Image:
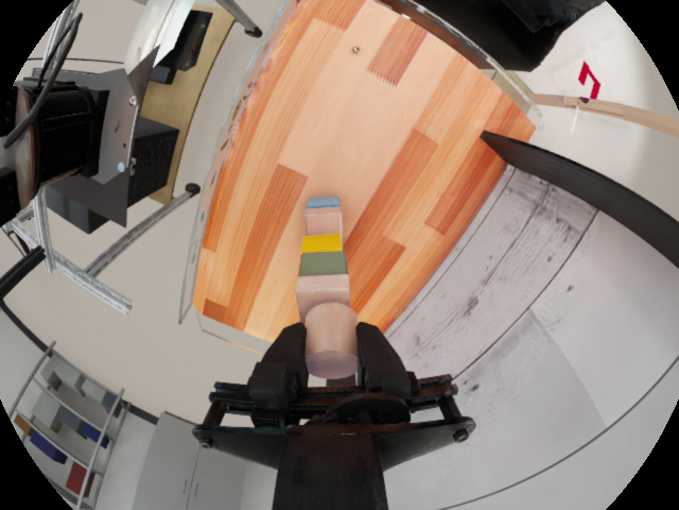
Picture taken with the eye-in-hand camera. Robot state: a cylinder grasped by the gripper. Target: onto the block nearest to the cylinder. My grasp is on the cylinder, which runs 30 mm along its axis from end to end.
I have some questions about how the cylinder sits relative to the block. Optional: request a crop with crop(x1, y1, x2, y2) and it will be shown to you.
crop(280, 250, 410, 380)
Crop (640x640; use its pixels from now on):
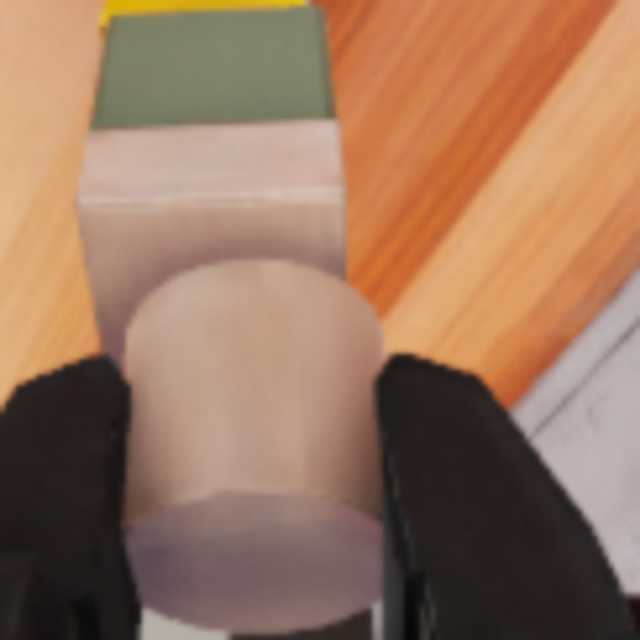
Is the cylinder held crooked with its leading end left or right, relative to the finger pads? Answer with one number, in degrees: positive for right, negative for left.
0
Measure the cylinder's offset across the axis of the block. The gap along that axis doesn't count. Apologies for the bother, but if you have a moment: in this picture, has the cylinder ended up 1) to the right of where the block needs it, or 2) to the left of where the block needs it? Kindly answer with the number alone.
1
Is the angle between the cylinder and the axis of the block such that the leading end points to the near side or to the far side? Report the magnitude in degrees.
4° to the near side
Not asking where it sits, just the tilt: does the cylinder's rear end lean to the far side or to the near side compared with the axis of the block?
far side
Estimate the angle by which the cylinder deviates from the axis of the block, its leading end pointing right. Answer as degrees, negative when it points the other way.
0
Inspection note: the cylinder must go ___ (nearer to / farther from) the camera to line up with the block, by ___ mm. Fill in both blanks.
Nearer to, 3 mm
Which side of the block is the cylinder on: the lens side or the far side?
the far side
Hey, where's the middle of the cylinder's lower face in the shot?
(255, 344)
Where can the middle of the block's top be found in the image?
(217, 298)
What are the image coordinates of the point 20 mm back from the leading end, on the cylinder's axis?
(257, 488)
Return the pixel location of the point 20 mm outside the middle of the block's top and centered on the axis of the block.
(214, 428)
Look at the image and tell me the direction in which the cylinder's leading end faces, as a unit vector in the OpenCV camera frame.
[-0.03, -0.57, 0.82]
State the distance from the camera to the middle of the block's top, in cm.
14.5 cm
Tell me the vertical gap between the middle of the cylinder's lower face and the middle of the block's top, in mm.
5
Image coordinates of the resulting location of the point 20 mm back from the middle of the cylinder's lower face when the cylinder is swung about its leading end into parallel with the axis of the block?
(256, 480)
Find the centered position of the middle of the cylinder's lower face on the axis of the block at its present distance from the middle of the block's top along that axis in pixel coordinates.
(217, 325)
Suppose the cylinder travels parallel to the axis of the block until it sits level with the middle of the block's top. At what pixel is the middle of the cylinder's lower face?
(254, 316)
